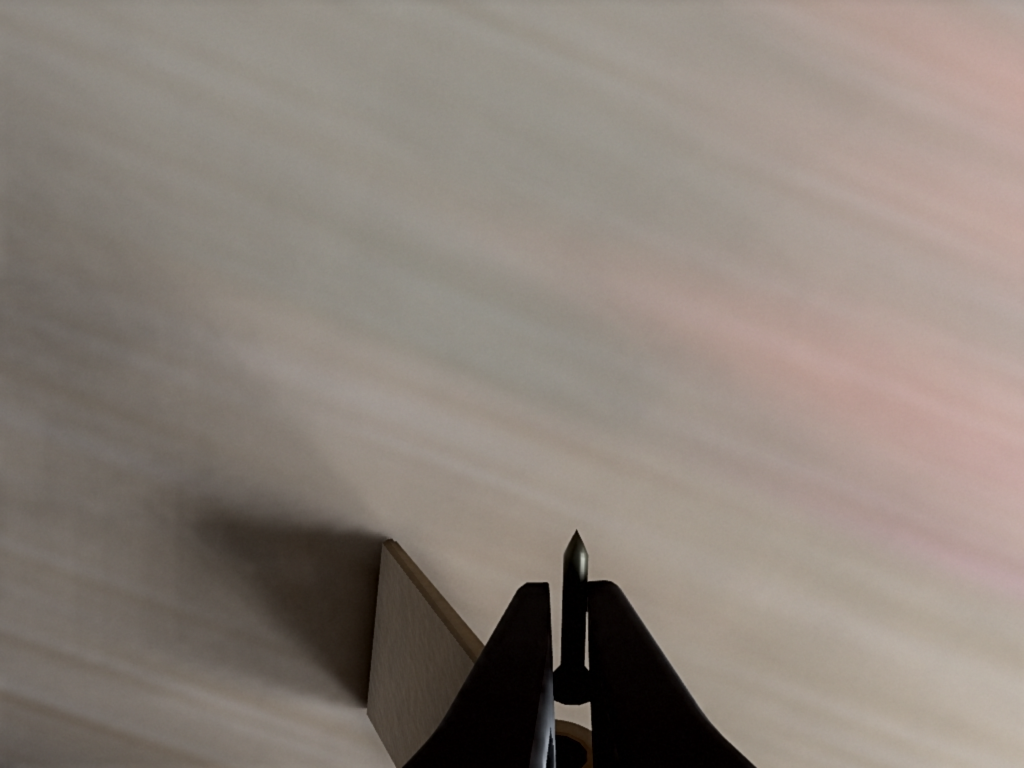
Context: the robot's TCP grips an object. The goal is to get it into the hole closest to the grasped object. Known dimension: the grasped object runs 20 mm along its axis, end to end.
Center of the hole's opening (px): [560, 752]
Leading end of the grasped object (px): [571, 689]
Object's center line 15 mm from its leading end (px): [575, 571]
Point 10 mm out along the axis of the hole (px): [572, 680]
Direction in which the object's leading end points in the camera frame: [-0.01, 0.95, 0.30]
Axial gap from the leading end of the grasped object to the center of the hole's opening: 10.0 mm
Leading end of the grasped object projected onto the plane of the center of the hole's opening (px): [559, 762]
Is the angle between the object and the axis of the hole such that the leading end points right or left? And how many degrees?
6° right
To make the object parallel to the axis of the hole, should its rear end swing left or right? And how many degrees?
6° right
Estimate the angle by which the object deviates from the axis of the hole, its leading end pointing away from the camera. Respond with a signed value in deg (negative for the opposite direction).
1
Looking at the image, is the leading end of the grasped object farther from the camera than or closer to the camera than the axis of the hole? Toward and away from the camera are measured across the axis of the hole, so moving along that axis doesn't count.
Closer
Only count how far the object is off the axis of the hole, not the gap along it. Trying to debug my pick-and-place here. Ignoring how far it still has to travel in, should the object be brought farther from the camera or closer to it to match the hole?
Farther
